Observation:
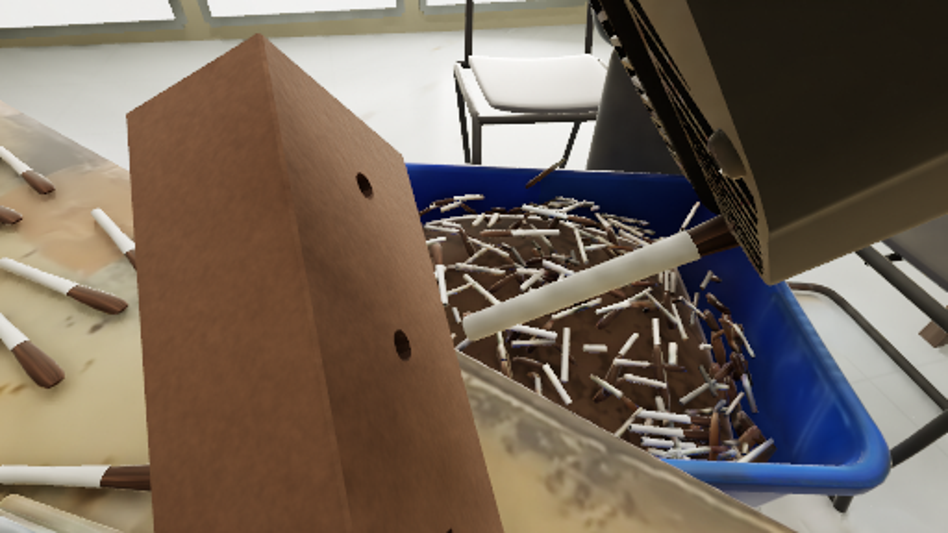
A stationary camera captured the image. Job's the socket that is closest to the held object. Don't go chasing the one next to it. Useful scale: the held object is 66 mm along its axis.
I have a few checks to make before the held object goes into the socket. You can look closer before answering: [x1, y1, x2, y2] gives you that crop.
[330, 170, 640, 480]
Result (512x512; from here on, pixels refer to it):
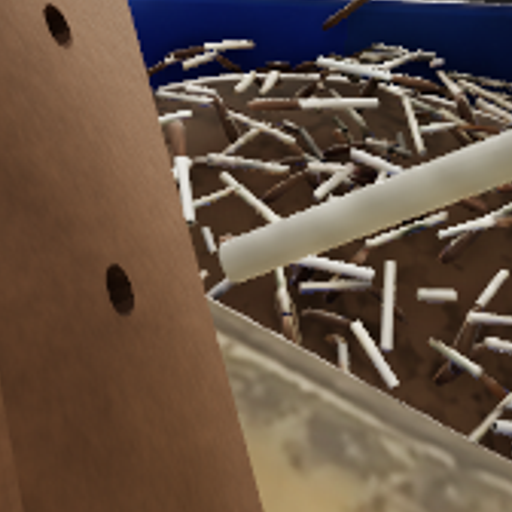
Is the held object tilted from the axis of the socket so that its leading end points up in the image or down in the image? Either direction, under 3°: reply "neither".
neither
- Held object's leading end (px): (228, 263)
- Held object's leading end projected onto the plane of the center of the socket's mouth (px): (131, 298)
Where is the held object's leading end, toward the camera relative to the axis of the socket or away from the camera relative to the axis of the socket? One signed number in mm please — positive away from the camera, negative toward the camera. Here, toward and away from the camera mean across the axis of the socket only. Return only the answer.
2.0
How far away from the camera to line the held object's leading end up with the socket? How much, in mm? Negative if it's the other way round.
-2.0
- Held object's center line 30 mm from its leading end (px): (494, 161)
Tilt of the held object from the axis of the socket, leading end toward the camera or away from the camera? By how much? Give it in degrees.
Away, 2°
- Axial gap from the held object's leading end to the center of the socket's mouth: 12.3 mm
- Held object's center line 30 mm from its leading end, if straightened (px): (497, 168)
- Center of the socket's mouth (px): (120, 290)
